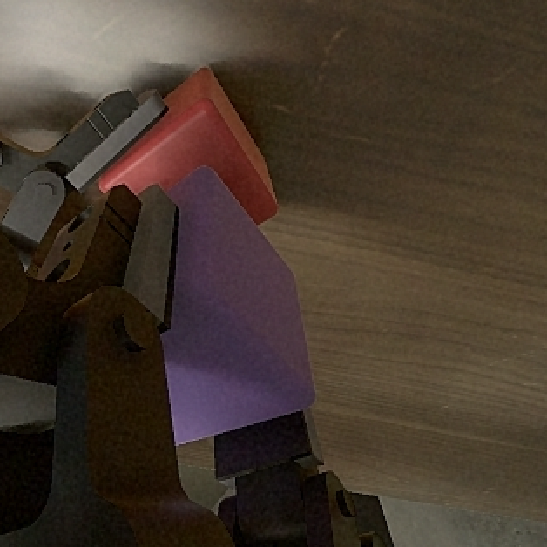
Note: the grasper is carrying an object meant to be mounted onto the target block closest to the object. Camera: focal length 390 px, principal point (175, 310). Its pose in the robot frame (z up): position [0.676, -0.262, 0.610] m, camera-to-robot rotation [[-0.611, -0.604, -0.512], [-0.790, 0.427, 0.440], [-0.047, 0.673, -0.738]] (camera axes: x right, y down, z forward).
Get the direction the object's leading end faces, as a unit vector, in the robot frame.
[0.02, -0.08, -1.00]

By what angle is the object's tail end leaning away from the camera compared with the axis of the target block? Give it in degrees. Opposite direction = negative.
4

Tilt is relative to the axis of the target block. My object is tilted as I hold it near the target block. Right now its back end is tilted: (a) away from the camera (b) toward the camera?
a

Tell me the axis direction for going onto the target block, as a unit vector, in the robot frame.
[0.00, 0.00, -1.00]

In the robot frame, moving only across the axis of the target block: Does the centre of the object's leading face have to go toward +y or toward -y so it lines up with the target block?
-y

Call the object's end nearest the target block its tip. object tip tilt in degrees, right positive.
3

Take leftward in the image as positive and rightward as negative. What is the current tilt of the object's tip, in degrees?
-3°

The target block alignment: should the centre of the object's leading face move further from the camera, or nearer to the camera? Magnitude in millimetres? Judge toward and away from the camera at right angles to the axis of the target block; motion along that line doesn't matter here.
6.4 mm nearer

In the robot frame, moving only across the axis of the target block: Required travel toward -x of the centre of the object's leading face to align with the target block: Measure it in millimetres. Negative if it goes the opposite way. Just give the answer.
-5.7

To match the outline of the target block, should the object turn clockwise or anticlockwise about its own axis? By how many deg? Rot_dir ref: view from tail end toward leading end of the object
2° clockwise

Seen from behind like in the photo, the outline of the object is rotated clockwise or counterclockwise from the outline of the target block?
counterclockwise
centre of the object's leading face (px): (191, 260)
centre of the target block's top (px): (190, 200)
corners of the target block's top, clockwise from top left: (96, 187), (206, 98), (281, 213), (177, 274)
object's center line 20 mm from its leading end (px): (186, 313)
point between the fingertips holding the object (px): (198, 301)
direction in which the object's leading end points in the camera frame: [0.09, -0.71, 0.69]
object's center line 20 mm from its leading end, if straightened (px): (190, 309)
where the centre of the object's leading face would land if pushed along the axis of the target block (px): (192, 219)
